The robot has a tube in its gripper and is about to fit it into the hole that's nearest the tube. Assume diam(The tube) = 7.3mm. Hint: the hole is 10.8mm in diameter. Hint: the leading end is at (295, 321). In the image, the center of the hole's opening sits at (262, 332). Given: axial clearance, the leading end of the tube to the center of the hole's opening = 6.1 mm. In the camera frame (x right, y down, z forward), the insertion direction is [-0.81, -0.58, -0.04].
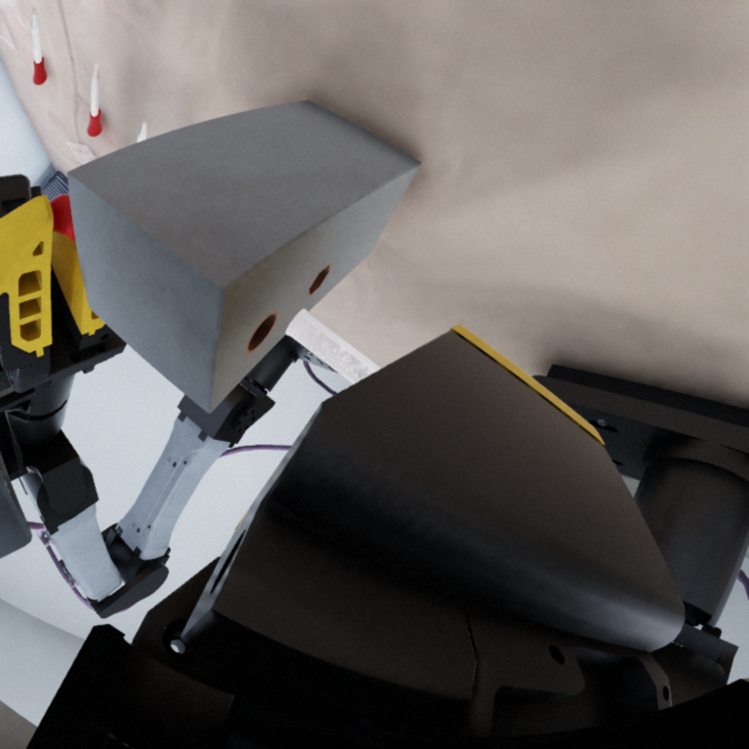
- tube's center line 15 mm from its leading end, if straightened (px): (347, 358)
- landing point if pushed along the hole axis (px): (274, 306)
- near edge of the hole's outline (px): (256, 329)
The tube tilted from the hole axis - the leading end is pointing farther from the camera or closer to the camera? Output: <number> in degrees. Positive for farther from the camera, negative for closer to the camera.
-1.7
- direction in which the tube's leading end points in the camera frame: [-0.79, -0.61, -0.07]
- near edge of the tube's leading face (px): (293, 318)
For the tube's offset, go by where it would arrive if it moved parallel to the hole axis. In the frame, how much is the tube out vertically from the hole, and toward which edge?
6.8 mm, toward the top edge
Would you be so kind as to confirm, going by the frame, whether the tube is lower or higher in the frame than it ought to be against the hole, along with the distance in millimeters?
Higher, 6.8 mm
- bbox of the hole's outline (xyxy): [248, 314, 275, 350]
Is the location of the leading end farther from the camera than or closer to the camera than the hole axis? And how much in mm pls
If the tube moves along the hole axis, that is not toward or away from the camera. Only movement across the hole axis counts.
4.3 mm closer
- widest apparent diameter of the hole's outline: 45 px
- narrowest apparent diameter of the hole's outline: 12 px
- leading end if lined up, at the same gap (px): (281, 346)
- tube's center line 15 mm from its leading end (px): (346, 360)
